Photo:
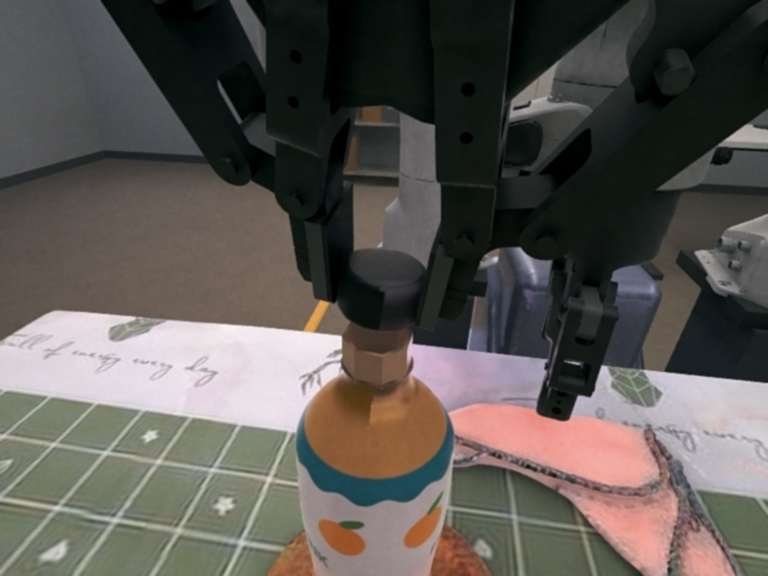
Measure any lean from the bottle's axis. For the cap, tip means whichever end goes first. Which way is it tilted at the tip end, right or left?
left
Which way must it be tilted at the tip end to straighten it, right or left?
right
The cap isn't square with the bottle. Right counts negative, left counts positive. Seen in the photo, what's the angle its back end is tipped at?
-6°
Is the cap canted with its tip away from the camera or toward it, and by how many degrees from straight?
Tip away from the camera, 3°
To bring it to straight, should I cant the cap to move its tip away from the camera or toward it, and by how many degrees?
Tip toward the camera, 3°
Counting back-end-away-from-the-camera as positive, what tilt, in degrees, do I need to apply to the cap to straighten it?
3 degrees
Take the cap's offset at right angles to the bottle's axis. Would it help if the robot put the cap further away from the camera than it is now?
No
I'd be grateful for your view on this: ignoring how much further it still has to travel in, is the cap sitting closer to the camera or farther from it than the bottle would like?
farther
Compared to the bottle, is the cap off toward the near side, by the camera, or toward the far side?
Toward the far side, 8 mm.
